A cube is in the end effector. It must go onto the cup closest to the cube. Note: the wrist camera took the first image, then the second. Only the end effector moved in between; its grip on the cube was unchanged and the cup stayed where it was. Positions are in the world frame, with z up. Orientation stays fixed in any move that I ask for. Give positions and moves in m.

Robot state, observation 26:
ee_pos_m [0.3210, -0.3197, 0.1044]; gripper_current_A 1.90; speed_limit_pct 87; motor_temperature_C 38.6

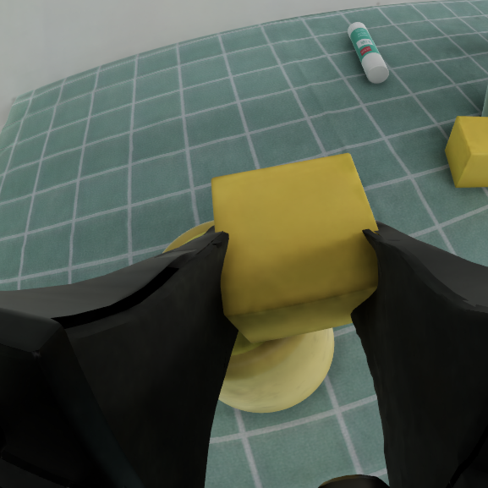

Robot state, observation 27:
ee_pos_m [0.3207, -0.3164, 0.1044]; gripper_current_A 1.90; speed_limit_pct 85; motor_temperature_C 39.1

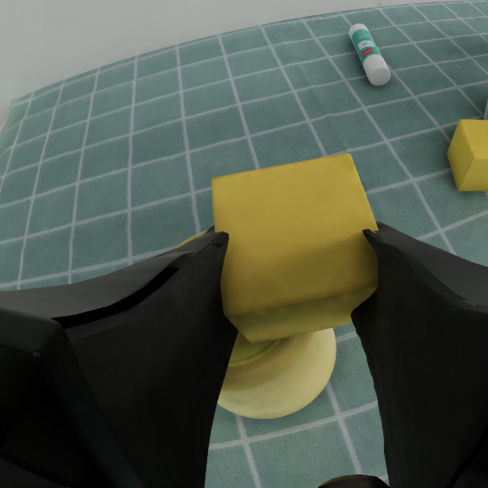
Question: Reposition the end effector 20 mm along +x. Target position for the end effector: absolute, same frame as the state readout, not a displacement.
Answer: [0.3407, -0.3164, 0.1044]
